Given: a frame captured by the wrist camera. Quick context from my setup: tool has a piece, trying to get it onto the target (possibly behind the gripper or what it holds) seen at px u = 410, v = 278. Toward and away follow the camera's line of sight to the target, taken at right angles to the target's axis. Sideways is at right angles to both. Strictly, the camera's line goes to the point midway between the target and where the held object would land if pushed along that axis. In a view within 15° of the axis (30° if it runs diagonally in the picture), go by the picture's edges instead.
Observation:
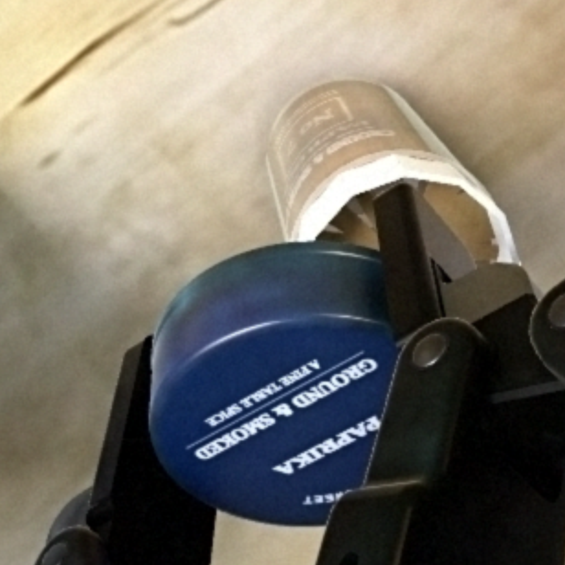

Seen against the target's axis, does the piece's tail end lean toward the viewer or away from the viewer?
away
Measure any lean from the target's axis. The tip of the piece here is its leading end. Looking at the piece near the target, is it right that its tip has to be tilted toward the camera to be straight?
No
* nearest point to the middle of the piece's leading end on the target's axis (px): (454, 358)
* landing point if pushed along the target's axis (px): (288, 275)
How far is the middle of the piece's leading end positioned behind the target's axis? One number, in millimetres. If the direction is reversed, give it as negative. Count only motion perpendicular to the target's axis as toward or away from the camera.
-10.2
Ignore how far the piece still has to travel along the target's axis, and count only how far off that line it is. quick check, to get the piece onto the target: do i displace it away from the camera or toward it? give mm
away from the camera, 10.2 mm
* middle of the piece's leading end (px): (308, 356)
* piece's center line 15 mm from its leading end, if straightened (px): (317, 397)
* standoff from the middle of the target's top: 38.7 mm
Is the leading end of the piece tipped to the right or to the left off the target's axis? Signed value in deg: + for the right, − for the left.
11
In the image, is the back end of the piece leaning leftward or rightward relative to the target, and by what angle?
Leftward, 11°
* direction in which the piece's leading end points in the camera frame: [-0.03, -0.60, 0.80]
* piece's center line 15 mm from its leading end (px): (312, 428)
